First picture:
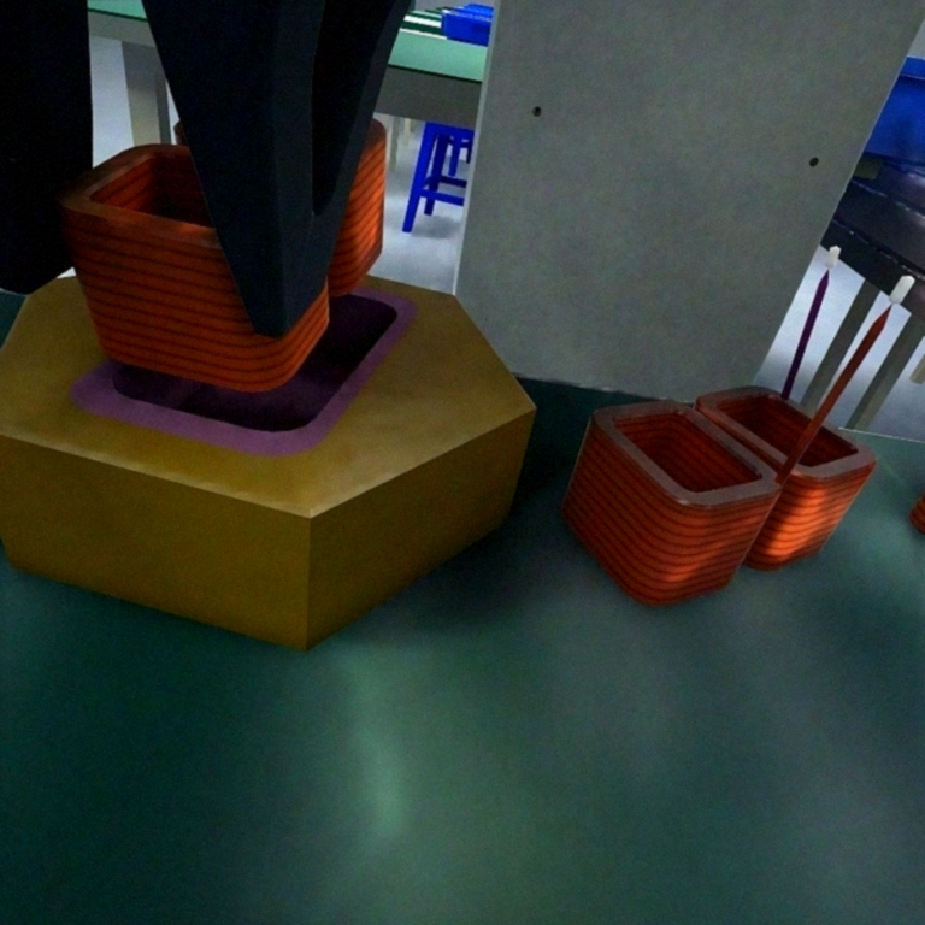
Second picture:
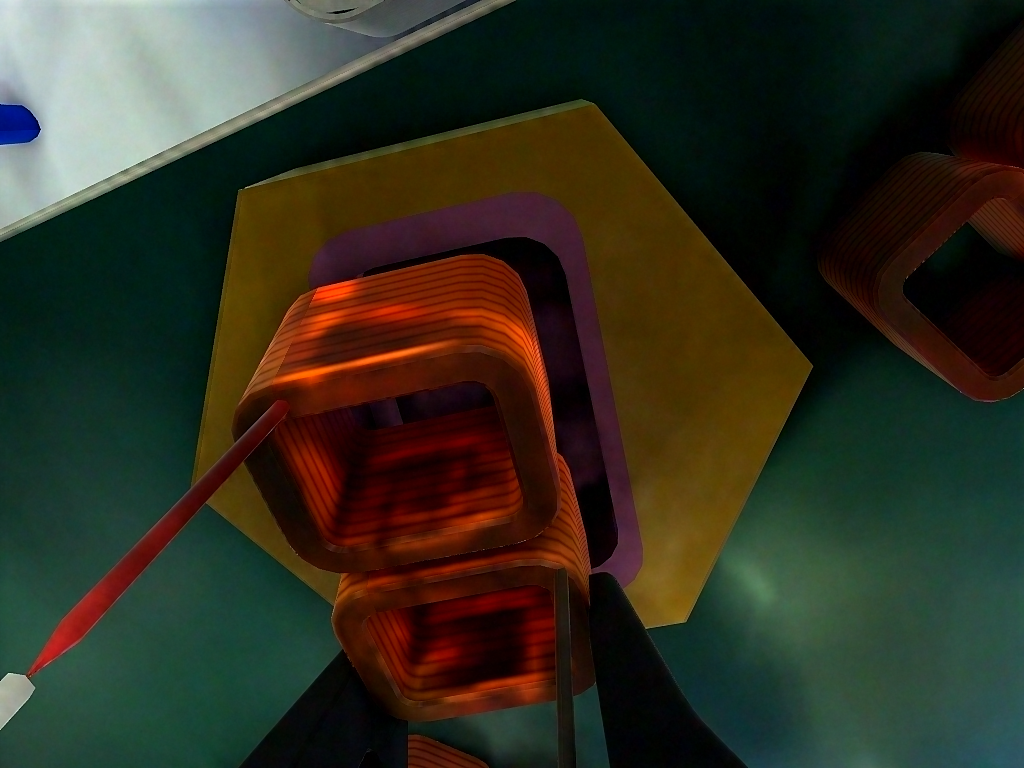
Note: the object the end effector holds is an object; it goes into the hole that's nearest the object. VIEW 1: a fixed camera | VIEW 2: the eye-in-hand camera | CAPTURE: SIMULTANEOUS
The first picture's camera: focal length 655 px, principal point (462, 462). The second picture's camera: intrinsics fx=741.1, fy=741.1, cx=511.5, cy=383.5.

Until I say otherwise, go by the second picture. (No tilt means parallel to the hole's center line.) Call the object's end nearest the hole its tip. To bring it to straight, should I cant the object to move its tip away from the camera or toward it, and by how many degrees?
Tip away from the camera, 9°
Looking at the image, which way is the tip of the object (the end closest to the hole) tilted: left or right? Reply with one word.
left
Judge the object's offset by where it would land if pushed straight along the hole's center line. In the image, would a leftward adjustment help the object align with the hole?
No
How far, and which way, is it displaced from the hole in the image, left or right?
4.8 mm left
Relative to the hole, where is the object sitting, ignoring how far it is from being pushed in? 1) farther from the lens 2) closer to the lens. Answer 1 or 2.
2
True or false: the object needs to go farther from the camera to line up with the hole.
True
